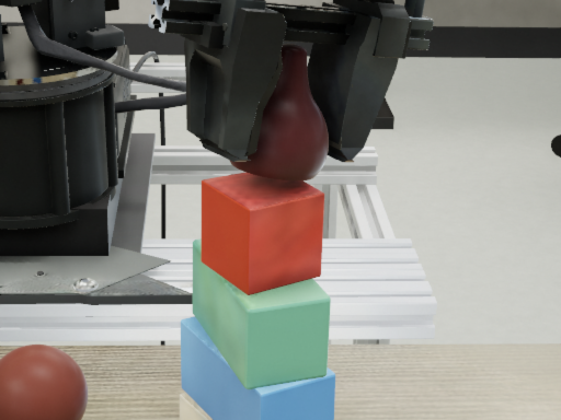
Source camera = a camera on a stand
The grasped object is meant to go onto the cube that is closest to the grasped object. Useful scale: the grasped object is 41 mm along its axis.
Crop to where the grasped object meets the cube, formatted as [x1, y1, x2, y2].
[170, 0, 440, 270]
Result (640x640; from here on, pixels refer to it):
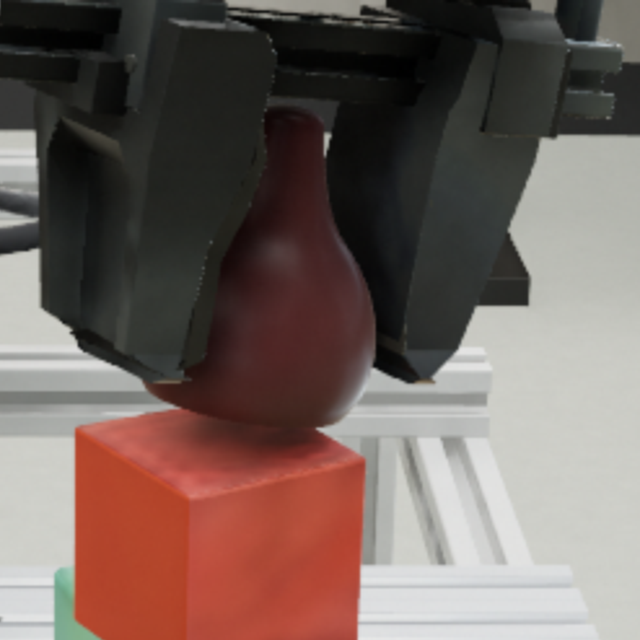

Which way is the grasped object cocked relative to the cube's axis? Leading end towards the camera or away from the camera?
Towards

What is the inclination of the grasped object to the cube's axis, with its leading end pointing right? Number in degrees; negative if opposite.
-8

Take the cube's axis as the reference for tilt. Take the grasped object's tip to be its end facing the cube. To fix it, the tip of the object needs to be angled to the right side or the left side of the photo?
It needs to be angled to the right side.

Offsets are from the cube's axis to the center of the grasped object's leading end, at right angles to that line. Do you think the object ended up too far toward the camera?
No

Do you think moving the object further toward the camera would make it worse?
No
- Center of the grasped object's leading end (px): (243, 399)
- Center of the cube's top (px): (220, 440)
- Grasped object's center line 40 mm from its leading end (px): (292, 110)
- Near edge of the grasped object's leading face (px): (245, 425)
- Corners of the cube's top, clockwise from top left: (72, 425), (255, 390), (372, 456), (182, 495)
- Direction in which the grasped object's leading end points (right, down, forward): [-0.16, 0.95, 0.25]
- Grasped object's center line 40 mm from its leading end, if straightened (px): (250, 112)
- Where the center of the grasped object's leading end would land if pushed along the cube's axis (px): (242, 435)
